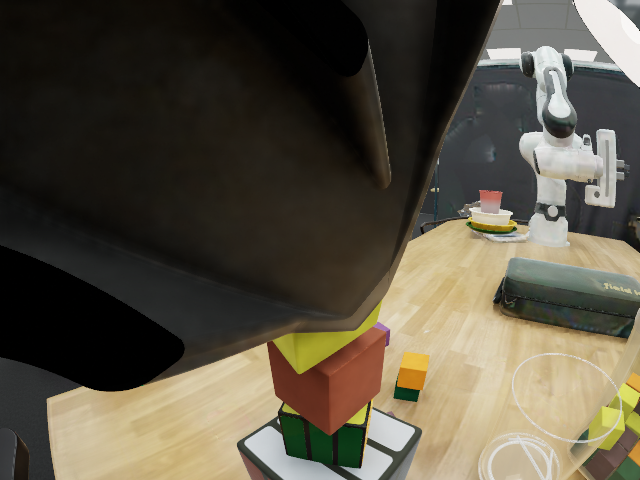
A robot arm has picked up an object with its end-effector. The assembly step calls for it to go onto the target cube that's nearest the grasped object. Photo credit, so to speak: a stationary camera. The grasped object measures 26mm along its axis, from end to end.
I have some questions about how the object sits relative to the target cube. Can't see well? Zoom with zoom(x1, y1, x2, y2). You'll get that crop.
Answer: zoom(160, 160, 440, 440)
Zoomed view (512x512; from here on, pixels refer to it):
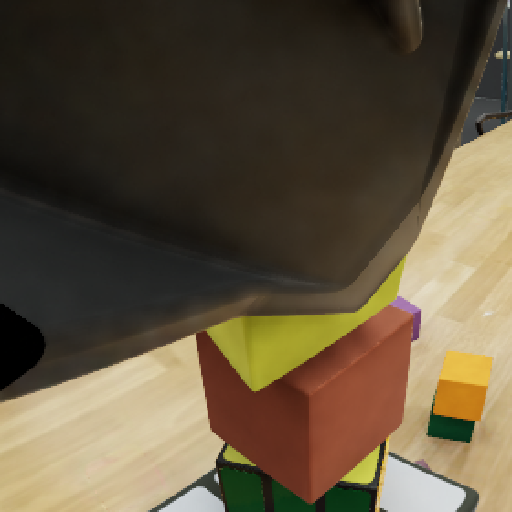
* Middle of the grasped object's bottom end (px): (276, 287)
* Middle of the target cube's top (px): (304, 319)
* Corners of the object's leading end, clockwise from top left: (162, 271), (293, 206), (397, 299), (254, 395)
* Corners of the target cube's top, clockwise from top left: (190, 321), (301, 267), (417, 312), (308, 395)
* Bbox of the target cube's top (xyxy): [190, 267, 417, 395]
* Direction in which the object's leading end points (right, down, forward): [0.00, 0.80, 0.60]
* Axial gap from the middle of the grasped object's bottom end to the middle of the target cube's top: 7.2 mm
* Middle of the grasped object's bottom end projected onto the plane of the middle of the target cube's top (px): (279, 327)
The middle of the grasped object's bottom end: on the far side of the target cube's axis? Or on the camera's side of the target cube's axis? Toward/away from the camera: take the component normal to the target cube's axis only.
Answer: Camera's side
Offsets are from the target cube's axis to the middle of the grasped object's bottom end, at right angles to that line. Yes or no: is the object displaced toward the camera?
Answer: Yes
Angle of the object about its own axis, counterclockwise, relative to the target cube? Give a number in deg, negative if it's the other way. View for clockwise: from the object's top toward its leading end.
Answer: -9
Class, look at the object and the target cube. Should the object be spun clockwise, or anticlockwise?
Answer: anticlockwise
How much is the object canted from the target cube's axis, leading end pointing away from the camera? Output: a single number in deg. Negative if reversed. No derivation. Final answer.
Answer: 23
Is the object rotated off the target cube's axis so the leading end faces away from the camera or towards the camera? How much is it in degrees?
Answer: 23 deg away
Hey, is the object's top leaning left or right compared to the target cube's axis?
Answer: Right
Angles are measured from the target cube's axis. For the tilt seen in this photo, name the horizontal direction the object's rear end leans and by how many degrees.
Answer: Right, 2°
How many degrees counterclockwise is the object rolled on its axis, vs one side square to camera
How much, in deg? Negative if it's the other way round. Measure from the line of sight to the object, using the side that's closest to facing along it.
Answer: 34
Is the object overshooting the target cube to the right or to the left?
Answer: left
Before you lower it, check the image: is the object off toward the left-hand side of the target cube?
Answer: Yes
